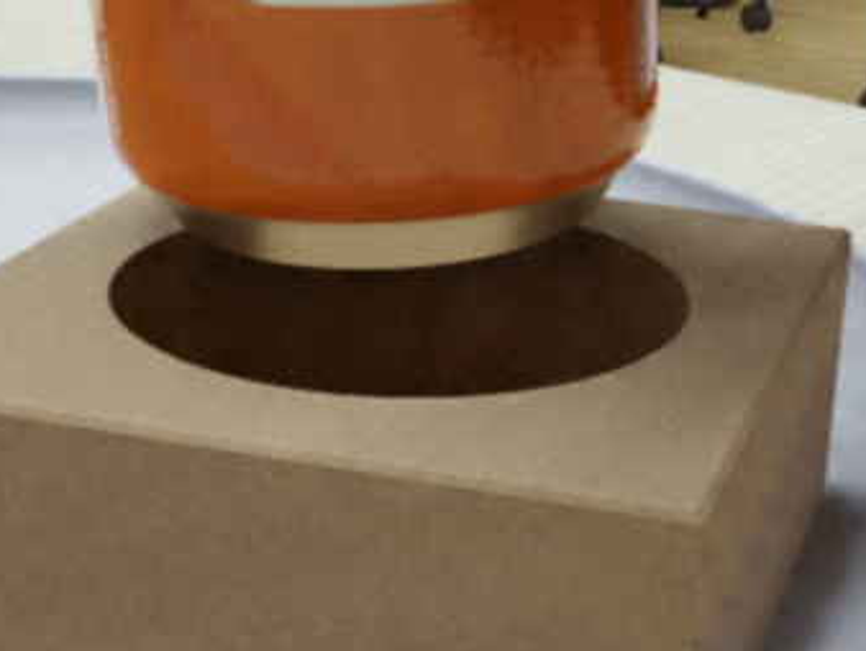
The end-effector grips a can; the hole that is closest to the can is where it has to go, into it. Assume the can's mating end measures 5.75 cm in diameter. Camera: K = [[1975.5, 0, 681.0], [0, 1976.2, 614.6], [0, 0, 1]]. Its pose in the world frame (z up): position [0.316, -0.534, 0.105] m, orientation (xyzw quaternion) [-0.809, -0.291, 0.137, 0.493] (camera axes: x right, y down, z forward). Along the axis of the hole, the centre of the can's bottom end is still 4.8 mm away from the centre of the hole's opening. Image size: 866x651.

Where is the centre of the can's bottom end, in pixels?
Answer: [391, 193]
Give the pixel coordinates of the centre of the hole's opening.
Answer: [405, 287]
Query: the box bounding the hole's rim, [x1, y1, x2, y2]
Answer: [108, 201, 690, 397]
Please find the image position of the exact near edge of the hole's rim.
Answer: [406, 398]
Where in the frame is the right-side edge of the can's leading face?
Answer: [609, 185]
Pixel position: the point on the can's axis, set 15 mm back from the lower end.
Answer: [381, 54]
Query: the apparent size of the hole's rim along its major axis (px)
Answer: 583 px
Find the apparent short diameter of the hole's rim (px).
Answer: 195 px
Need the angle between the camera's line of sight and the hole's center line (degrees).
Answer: 71°
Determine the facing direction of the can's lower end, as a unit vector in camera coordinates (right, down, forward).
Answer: [-0.01, 0.85, 0.52]
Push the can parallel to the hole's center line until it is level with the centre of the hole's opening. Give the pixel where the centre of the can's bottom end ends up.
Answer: [391, 236]
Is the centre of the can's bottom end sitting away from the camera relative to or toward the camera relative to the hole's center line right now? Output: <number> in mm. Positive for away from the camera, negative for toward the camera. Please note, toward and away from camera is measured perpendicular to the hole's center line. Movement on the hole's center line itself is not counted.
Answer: 16
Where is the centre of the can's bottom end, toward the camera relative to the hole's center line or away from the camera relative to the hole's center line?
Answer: Away
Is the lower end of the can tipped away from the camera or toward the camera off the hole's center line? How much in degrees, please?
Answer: Away, 2°
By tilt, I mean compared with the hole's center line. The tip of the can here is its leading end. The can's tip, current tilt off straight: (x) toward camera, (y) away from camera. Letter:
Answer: y
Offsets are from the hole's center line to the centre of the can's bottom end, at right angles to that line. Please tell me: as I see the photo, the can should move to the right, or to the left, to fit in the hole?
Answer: To the right
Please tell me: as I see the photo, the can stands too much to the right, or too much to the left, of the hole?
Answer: Too much to the left
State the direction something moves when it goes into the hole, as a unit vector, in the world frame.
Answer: [0.00, 0.00, -1.00]
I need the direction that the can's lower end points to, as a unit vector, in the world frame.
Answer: [0.02, 0.07, -1.00]
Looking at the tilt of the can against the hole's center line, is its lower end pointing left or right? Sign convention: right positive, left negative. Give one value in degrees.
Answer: 4
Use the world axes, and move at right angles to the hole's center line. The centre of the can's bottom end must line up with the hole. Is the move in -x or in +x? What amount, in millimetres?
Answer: +x, 13 mm
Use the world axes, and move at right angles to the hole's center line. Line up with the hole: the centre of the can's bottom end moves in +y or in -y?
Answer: -y
